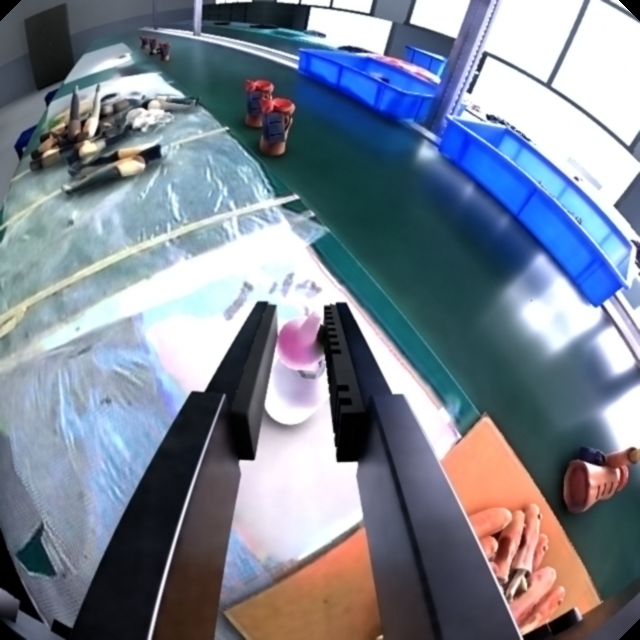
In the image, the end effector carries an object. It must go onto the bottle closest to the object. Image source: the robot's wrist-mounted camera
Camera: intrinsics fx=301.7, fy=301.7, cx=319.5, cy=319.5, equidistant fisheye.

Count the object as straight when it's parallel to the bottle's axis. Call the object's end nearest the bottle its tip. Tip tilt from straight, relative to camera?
12° away from the camera.

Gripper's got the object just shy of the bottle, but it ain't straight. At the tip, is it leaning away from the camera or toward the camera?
Away

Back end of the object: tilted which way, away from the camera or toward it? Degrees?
Toward the camera, 12°

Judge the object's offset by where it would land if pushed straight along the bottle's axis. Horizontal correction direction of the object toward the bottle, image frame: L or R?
R

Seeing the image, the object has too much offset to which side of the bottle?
The left

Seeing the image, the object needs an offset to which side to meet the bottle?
The right

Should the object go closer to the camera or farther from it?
Farther

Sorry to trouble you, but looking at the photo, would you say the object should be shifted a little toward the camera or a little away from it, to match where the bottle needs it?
away

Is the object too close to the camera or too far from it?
Too close

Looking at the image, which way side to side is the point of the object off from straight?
Left

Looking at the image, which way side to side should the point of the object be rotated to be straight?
Right

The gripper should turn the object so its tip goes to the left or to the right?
So the tip goes to the right.
